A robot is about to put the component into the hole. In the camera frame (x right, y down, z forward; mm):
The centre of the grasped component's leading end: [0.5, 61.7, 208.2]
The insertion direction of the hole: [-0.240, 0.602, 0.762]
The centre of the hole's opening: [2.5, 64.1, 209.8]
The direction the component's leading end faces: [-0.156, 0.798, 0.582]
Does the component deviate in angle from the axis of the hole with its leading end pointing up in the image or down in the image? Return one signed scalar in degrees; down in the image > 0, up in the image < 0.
15.4

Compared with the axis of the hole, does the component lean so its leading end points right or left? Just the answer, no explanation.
right

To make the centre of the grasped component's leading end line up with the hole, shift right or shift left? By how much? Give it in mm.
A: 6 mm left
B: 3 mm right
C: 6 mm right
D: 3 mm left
B

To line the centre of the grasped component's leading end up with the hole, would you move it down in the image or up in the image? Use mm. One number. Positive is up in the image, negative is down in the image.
-1
